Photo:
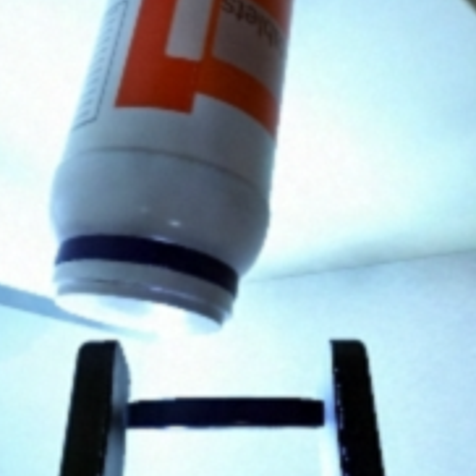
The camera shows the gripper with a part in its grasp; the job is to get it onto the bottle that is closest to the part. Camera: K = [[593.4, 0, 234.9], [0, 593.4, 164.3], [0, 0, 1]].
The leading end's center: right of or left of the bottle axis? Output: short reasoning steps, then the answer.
Leading end at (227, 402), bottle at (139, 317)
Gap along the axis ≈ 13.6 mm
Pushed straight on, it lands at (236, 331)
Its miss has a component of 98.5 px right
Scale that way ≈ 4.85 px/mm
Offset = 98.5 / 4.85 = 20.3 mm
=> right
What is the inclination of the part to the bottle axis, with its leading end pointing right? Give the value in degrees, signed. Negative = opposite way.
-8
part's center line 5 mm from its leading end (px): (227, 430)
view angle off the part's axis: 87°
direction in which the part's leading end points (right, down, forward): [0.00, -0.91, 0.42]
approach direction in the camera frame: [0.14, -0.89, 0.43]
